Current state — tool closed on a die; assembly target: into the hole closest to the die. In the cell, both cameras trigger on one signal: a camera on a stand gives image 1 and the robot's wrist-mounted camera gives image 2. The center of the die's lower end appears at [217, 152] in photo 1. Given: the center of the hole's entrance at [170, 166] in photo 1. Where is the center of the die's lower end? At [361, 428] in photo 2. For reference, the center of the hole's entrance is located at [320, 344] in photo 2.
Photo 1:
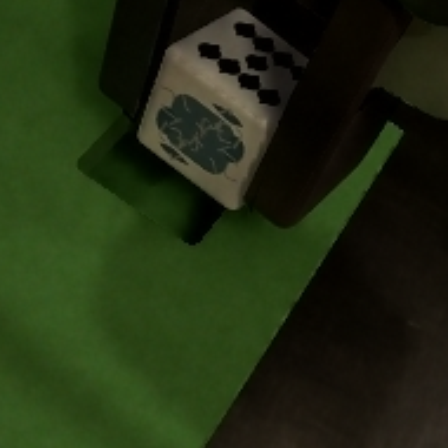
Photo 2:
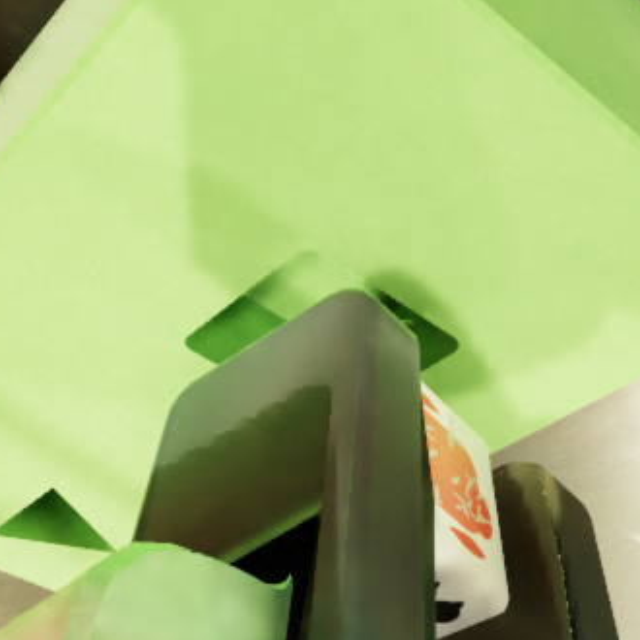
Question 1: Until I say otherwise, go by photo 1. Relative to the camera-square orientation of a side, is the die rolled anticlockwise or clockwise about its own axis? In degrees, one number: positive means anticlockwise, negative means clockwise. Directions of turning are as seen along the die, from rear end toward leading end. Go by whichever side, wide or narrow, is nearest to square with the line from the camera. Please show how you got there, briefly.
Across its leading end, its midline runs from [169, 115] to [266, 190]
Square to the camera, that would run from [159, 126] to [274, 178]
So it's rolled about 20° clockwise
Answer: -20
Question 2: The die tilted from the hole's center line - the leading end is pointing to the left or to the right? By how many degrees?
4° right
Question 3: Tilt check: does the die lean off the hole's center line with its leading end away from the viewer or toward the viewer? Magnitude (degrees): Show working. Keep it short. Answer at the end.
If it were straight, the die would be seen about 40° from end-on
It's seen about 48° from end-on
Its rear end leans 48 - 40 = 8° away from the viewer, so its leading end points toward the viewer
Answer: 8° toward
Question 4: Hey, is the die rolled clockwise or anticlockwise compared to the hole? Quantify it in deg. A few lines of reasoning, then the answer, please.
Across its leading end, its midline runs from [169, 115] to [266, 190]
Matched to the hole, that would run from [164, 119] to [270, 185]
So it's rolled about 9° clockwise
Answer: 9° clockwise
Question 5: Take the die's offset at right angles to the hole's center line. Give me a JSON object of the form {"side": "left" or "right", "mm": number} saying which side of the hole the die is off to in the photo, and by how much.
{"side": "right", "mm": 4.6}
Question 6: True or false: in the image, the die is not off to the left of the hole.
True
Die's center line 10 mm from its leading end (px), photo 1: [240, 98]
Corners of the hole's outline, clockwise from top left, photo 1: [146, 86], [258, 166], [195, 249], [72, 165]
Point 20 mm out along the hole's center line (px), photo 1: [215, 75]
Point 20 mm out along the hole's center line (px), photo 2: [303, 559]
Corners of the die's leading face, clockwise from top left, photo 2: [231, 415], [376, 330], [492, 441], [349, 512]
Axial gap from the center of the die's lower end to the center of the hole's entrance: 7.0 mm
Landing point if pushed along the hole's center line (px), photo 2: [364, 361]
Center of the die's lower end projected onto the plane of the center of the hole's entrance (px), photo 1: [202, 181]
